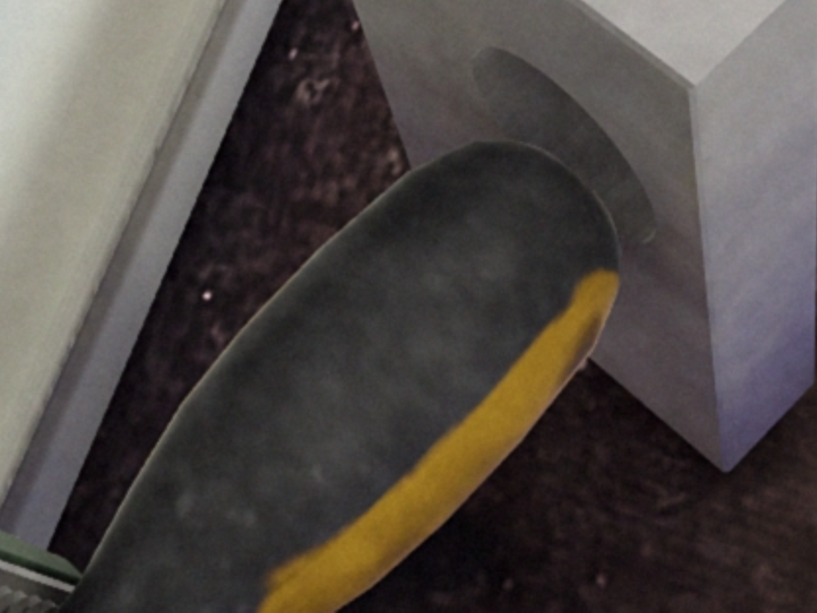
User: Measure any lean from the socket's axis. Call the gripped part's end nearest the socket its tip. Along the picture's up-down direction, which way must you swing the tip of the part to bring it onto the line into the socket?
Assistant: Downward
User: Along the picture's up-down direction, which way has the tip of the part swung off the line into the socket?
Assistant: Upward
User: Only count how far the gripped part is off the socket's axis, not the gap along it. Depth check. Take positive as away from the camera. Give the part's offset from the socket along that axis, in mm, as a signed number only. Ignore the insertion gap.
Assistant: +3.5
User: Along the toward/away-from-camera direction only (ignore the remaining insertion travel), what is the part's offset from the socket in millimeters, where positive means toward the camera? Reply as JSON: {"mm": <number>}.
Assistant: {"mm": -3.5}
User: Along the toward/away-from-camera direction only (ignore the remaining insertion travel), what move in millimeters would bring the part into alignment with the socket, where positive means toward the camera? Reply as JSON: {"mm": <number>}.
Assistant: {"mm": 3.5}
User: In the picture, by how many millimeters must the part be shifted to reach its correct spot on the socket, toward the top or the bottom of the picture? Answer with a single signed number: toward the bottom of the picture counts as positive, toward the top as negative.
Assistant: -4.1 mm
